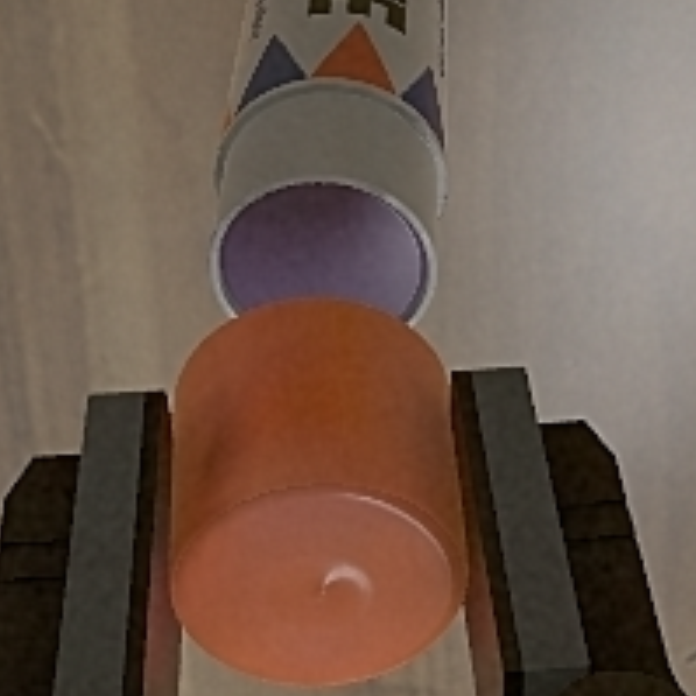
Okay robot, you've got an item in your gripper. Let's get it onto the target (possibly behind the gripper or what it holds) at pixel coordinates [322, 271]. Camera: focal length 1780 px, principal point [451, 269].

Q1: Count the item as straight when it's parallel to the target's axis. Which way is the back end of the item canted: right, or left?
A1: It's canted right.

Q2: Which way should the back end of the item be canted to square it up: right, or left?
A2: It should be canted left.

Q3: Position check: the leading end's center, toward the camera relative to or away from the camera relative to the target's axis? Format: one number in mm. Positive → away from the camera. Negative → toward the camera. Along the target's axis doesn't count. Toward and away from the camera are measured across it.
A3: 0.4

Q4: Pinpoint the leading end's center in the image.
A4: [312, 406]

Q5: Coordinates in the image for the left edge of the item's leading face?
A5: [173, 401]

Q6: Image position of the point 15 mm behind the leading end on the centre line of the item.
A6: [317, 513]

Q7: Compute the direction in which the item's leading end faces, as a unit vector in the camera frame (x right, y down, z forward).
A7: [-0.09, -0.59, 0.80]

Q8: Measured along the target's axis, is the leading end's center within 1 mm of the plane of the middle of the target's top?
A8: No

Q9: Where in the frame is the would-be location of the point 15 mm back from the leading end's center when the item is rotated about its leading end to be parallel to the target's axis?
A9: [302, 513]

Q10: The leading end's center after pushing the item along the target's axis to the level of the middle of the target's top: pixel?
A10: [325, 274]
